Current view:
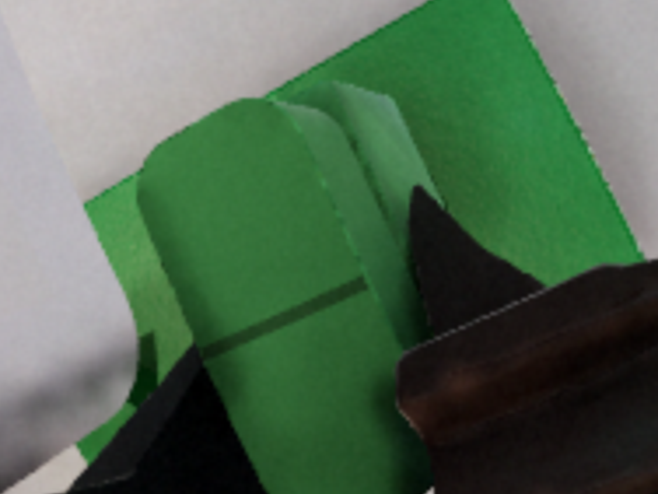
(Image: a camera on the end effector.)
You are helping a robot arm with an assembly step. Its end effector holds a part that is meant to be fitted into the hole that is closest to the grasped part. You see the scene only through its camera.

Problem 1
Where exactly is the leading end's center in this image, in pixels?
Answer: (390, 269)
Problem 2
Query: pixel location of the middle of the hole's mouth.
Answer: (392, 251)
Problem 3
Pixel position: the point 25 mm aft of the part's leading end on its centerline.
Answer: (352, 287)
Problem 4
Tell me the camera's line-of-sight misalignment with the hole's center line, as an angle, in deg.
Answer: 19.0 degrees
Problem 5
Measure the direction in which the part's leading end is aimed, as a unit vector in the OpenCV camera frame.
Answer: [0.28, 0.04, 0.96]
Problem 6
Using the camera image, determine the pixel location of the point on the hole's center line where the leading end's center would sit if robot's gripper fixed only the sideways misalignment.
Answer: (375, 275)
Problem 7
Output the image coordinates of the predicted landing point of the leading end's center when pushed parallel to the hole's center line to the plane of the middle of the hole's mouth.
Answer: (405, 245)
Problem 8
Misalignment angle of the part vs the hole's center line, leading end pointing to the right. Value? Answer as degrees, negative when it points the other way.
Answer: 4.7
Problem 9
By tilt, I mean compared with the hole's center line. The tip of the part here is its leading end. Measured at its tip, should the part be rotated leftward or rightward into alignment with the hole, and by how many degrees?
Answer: Leftward, 4.7°
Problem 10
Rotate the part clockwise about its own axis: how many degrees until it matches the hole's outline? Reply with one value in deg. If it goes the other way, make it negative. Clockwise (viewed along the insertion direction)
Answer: -1.1
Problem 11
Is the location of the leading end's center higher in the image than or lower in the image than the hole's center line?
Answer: Higher
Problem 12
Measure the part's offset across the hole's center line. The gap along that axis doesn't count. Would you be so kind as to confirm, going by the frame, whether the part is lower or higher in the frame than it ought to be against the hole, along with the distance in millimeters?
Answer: Higher, 1.5 mm
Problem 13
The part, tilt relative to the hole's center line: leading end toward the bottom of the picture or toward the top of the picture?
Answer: Down
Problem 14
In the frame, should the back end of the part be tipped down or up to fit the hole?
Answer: down
